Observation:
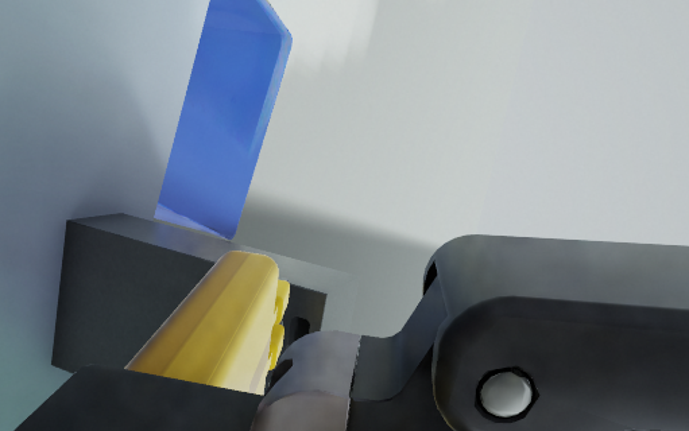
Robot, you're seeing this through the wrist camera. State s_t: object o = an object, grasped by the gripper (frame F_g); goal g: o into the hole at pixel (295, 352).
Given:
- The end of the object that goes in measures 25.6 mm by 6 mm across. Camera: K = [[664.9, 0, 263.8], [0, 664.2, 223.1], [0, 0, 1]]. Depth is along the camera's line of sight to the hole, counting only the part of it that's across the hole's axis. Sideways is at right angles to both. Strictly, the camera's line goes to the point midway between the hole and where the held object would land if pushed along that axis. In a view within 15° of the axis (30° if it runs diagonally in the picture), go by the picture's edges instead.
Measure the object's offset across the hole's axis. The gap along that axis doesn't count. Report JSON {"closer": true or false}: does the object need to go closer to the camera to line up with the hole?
{"closer": false}
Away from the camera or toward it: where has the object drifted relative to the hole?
Toward it
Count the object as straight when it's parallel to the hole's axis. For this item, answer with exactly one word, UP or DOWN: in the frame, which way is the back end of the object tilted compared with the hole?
DOWN
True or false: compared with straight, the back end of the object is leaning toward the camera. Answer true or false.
true
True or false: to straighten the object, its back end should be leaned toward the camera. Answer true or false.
false
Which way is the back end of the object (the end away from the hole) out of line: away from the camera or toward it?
Toward it
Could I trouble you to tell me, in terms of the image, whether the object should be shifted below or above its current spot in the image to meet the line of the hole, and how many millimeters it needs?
Below, 16.4 mm
